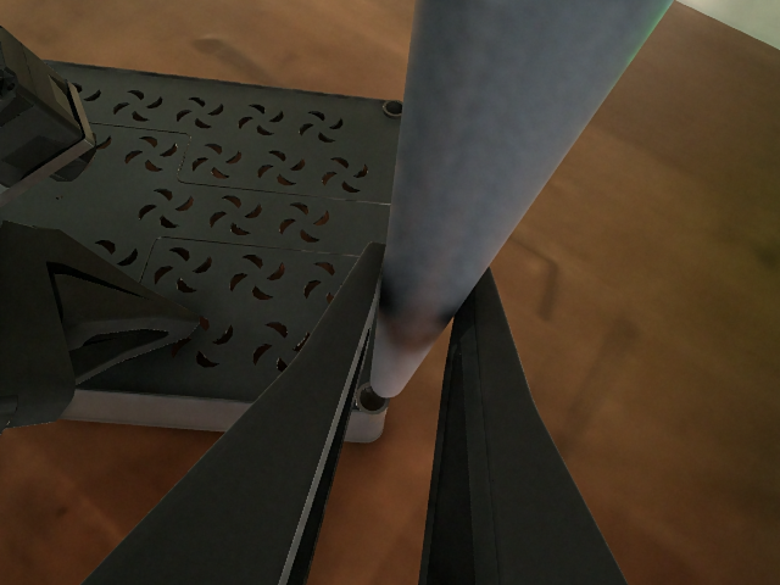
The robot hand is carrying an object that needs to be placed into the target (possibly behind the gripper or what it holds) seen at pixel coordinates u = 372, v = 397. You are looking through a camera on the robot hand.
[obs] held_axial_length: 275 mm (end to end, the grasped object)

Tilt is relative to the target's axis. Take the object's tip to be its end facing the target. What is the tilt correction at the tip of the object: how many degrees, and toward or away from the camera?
11° toward the camera
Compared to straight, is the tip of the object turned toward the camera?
No
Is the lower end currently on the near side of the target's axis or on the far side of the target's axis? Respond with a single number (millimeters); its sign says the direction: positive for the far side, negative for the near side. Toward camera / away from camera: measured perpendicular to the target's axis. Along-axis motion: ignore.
7
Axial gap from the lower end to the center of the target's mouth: 4 mm
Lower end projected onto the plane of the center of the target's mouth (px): [385, 387]
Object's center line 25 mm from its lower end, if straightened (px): [390, 367]
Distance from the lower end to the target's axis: 8 mm
